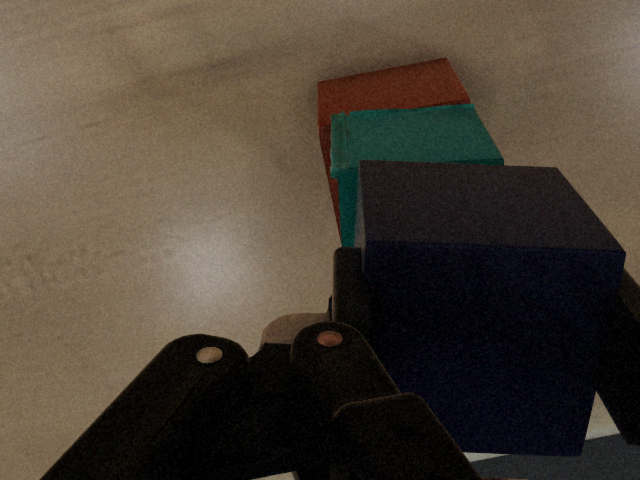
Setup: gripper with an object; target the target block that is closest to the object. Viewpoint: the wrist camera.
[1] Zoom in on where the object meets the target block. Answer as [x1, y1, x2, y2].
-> [250, 60, 640, 450]
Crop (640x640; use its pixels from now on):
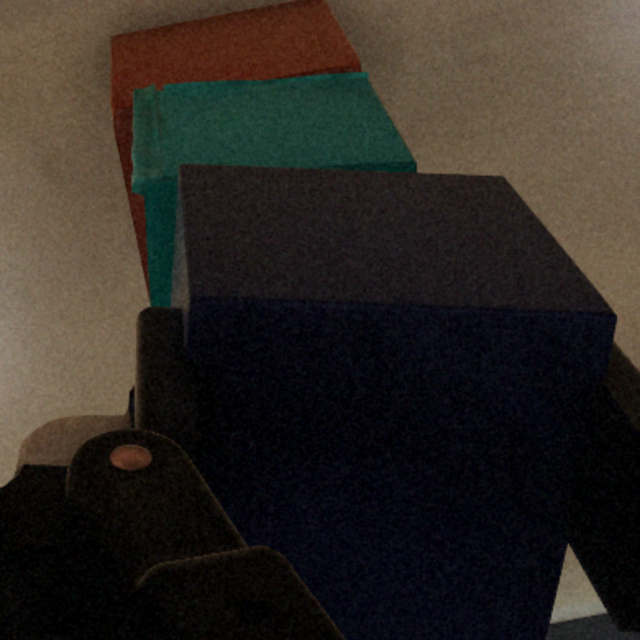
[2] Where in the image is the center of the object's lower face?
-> [325, 315]
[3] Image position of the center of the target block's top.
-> [275, 291]
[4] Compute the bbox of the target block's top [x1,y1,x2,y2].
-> [131, 159, 419, 410]
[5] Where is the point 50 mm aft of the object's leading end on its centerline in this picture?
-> [377, 489]
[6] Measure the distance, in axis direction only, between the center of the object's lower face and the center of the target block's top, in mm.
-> 12.0 mm
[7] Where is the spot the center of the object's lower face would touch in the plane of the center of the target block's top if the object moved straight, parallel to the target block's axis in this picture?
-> [314, 280]
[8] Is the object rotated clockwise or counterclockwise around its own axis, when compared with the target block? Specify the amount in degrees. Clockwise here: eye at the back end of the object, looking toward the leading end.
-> clockwise, 6 deg
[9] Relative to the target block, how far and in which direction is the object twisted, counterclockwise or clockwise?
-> It's twisted 6° clockwise.
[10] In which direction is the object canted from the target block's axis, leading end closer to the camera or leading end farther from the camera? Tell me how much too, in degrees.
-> farther, 4 deg
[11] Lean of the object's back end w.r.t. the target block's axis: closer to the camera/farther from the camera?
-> closer
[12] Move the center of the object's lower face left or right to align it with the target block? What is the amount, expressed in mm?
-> left, 6.8 mm
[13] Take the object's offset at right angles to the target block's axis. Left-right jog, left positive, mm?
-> 6.8 mm
